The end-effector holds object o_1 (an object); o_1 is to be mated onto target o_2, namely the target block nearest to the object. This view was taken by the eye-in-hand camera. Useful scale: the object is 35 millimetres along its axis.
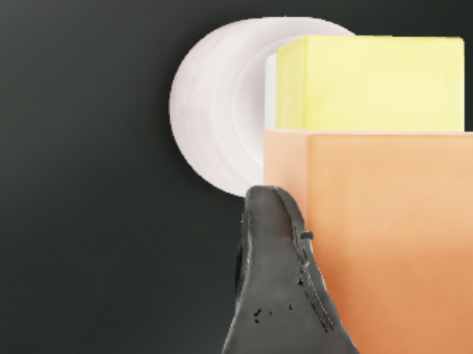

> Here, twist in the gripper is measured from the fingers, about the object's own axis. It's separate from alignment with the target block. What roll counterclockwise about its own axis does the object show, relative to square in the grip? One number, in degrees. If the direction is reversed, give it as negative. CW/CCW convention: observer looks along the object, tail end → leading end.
+1

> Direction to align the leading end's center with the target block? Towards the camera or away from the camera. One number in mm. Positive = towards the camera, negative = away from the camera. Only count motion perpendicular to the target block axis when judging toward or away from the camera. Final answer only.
-7

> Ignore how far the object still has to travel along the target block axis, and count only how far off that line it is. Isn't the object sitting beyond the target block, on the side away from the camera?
No
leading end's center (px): (353, 221)
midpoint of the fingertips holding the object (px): (384, 230)
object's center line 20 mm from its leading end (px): (392, 239)
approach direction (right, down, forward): [0.05, 0.04, 1.00]
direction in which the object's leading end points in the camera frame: [0.04, 0.05, 1.00]
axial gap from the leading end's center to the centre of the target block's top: 17 mm
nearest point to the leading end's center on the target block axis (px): (414, 116)
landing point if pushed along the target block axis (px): (330, 208)
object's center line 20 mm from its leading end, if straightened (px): (390, 240)
